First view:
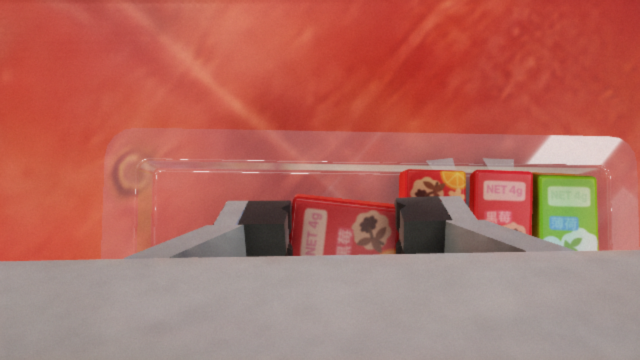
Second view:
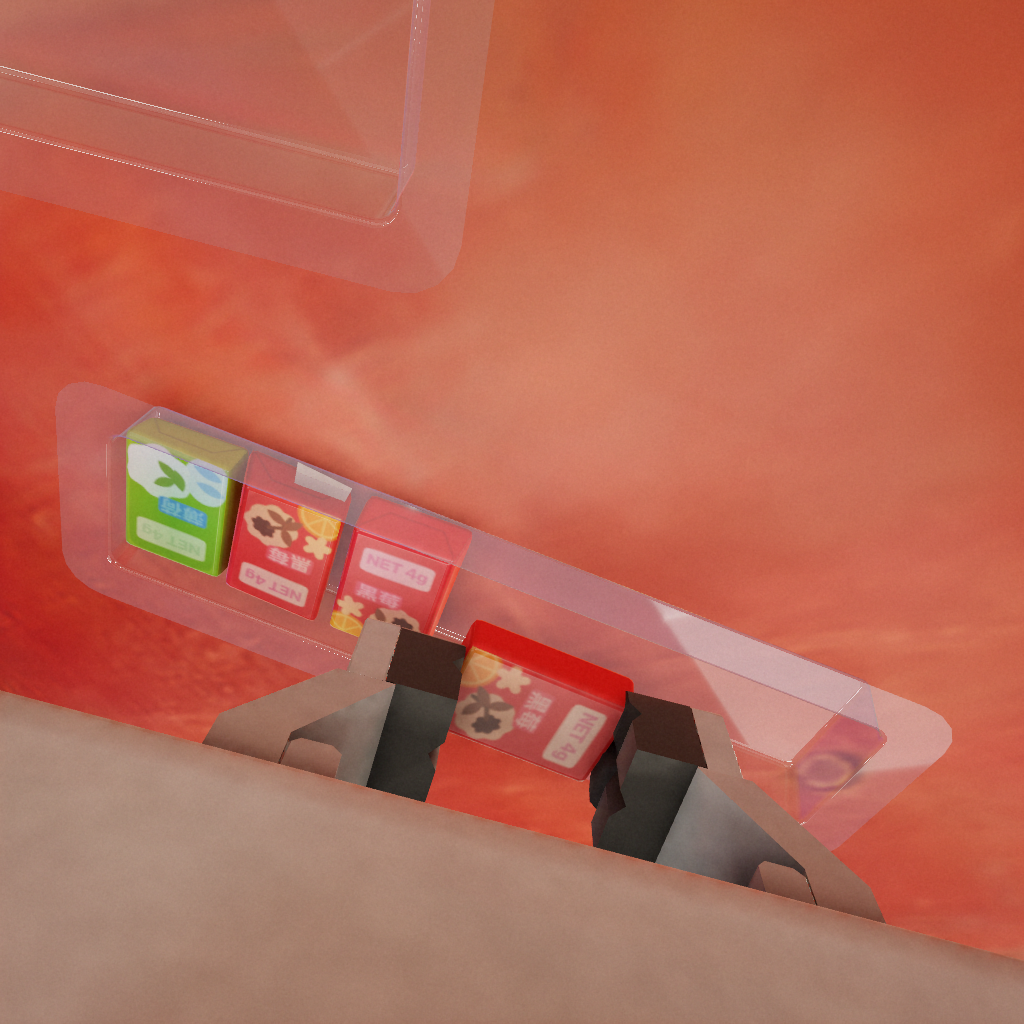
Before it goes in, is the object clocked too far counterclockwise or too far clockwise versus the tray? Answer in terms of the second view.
clockwise
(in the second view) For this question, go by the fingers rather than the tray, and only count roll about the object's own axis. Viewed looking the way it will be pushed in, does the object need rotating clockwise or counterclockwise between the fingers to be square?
counterclockwise
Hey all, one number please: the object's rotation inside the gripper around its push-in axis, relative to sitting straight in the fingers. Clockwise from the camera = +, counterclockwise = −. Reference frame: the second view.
7°
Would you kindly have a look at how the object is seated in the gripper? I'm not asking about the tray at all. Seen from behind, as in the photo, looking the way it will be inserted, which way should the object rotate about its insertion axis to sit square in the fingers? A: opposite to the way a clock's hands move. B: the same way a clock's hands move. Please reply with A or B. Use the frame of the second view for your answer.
A
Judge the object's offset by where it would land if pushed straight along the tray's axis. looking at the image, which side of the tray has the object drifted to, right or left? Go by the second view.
right
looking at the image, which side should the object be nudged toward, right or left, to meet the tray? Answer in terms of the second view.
left
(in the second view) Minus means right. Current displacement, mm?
-10.0 mm
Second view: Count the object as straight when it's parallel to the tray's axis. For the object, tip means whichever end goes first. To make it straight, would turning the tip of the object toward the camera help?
Yes
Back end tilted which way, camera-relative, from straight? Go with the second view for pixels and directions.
Toward the camera.
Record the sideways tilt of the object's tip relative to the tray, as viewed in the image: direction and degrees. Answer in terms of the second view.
Left, 6°
